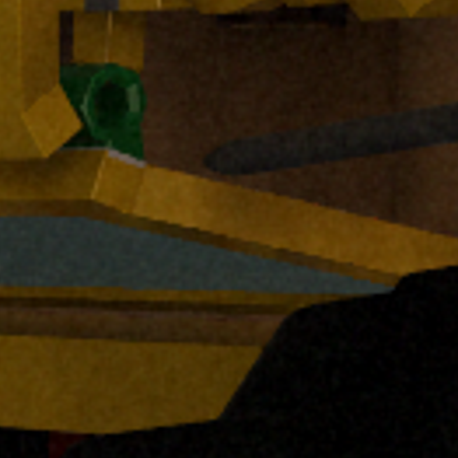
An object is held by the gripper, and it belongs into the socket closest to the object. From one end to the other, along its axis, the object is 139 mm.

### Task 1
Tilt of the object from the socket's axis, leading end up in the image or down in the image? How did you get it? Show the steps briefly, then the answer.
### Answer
Leading end at (208, 162)
30 mm back along its center line: (409, 129)
If it were straight, that would be at (421, 161)
The difference has a component of 31.8 px up in the image
At about 9.91 px/mm, that's 31.8 / 9.91 = 3.2 mm
Its back end leans asin(3.2 / 30) = 6° that way, so its leading end points down in the image
=> down

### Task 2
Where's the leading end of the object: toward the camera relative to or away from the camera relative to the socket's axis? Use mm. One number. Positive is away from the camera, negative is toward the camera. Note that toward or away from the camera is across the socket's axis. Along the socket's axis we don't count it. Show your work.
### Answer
Leading end at (208, 162), socket at (116, 104)
Gap along the axis ≈ 15.7 mm
Pushed straight in, it lands at (106, 162)
Its miss has a component of 6.8 px toward the camera
Scale that way ≈ 7.1 px/mm
Offset = 6.8 / 7.1 = 1.0 mm
=> -1.0

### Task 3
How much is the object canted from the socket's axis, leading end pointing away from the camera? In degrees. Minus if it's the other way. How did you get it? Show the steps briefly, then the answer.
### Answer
Leading end at (208, 162)
30 mm back along its center line: (409, 129)
If it were straight, that would be at (421, 161)
The difference has a component of 11.4 px toward the camera
At about 6.59 px/mm, that's 11.4 / 6.59 = 1.7 mm
Its back end leans asin(1.7 / 30) = 3° that way, so its leading end points away from the camera
=> 3
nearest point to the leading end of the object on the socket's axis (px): (218, 101)
